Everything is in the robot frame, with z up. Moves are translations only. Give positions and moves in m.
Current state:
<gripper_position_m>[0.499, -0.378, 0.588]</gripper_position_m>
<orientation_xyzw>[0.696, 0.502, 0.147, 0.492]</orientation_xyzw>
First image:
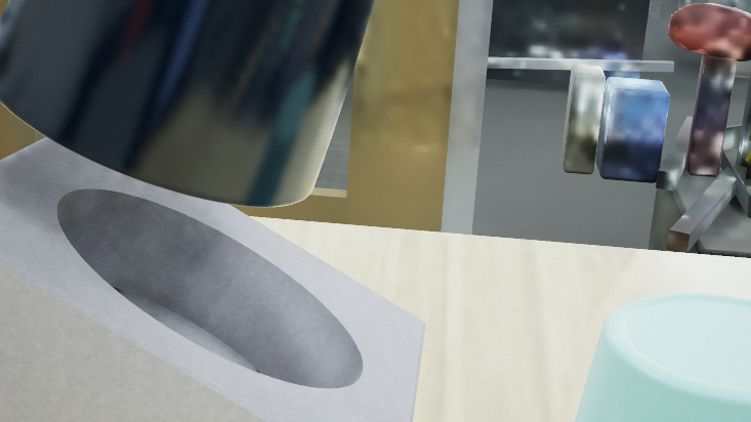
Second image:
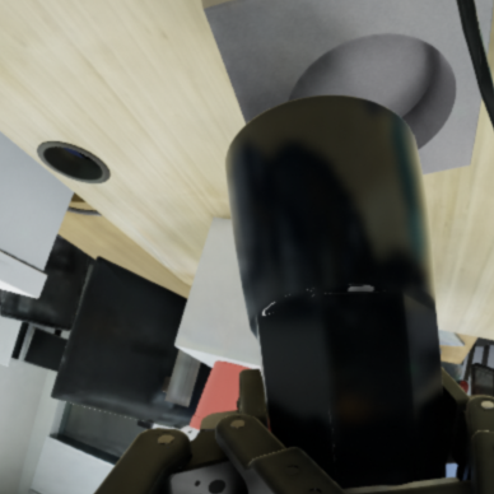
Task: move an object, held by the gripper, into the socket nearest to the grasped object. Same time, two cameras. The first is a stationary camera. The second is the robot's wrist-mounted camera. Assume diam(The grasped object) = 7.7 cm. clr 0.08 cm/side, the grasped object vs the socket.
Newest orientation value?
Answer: [0.696, 0.502, 0.147, 0.492]

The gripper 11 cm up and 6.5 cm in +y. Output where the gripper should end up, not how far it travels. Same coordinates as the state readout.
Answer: [0.499, -0.313, 0.698]
